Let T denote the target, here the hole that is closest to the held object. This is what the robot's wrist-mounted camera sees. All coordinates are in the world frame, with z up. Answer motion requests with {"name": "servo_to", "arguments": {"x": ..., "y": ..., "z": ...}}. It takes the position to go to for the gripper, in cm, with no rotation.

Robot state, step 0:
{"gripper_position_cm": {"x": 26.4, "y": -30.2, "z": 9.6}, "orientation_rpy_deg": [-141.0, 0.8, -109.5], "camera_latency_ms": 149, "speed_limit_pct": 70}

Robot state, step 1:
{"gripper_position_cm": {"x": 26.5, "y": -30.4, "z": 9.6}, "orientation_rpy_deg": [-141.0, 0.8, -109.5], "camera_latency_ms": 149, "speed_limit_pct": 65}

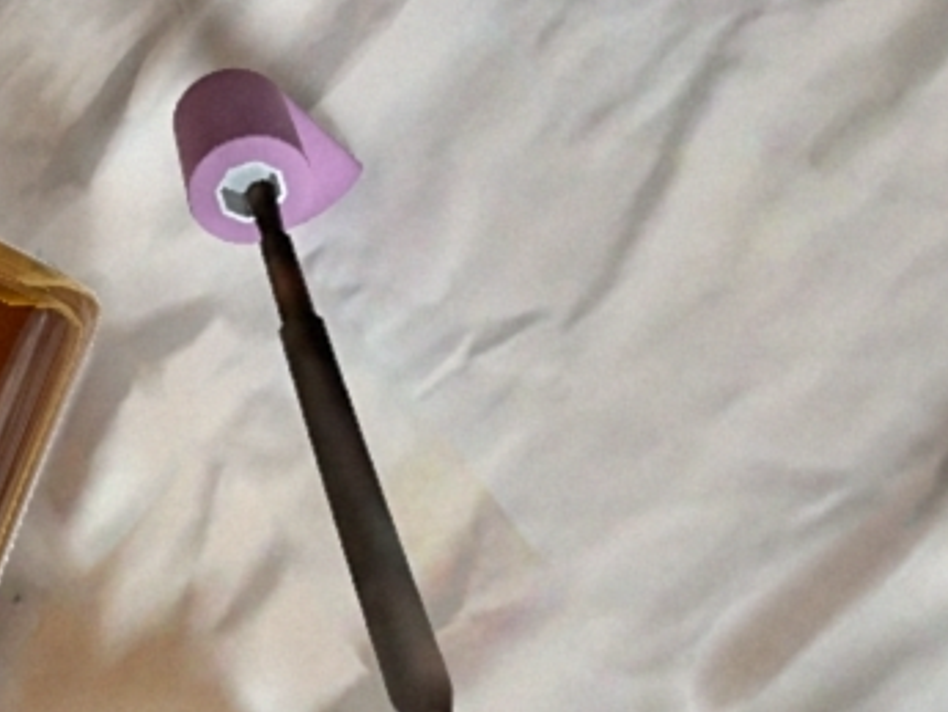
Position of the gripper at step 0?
{"x": 26.4, "y": -30.2, "z": 9.6}
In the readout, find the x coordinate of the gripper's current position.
26.5
